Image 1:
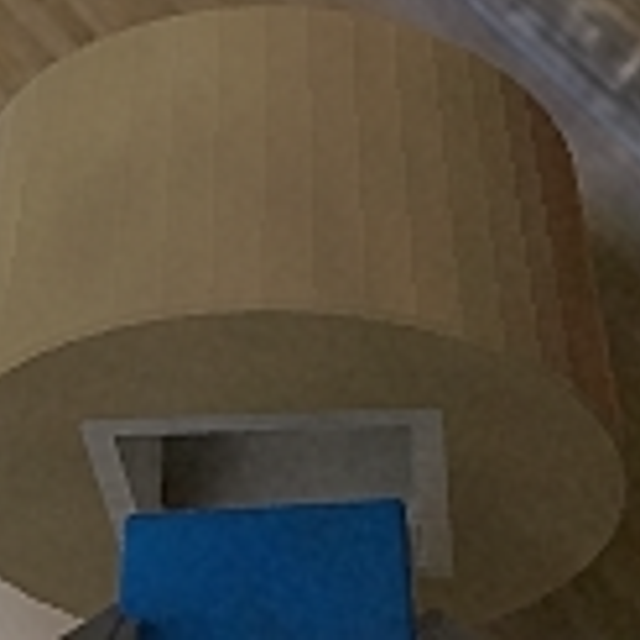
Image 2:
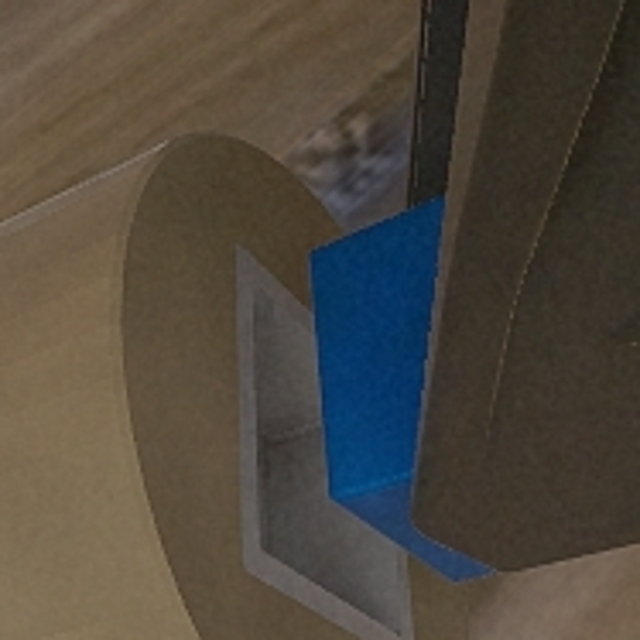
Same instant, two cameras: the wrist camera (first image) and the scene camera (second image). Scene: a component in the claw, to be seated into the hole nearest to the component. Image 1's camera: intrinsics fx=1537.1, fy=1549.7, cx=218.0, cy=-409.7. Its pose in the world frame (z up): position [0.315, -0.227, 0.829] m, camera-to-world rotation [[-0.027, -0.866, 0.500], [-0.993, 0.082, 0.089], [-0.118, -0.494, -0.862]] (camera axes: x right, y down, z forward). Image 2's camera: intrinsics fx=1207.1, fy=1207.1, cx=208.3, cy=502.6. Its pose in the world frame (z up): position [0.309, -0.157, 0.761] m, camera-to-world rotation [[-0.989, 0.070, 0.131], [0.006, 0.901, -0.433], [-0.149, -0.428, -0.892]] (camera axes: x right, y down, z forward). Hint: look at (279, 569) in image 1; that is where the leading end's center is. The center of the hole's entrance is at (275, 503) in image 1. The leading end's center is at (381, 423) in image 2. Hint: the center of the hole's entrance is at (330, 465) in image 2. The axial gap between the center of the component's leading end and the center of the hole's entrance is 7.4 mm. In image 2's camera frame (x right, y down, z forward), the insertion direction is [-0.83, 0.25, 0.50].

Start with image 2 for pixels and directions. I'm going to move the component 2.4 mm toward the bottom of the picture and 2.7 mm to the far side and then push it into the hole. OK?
Yes. It's already straight, so go ahead.
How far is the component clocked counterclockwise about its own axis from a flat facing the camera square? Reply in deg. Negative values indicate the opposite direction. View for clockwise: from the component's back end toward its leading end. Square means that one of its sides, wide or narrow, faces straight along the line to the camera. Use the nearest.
-30
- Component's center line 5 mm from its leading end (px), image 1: (280, 630)
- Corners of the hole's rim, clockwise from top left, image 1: (112, 435), (412, 424), (425, 565), (155, 573)
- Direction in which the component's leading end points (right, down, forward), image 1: [0.01, -0.57, 0.82]
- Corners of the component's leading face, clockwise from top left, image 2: (305, 249), (423, 364), (451, 586), (326, 501)
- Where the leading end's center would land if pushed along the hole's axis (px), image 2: (312, 445)
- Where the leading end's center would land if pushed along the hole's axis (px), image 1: (279, 485)
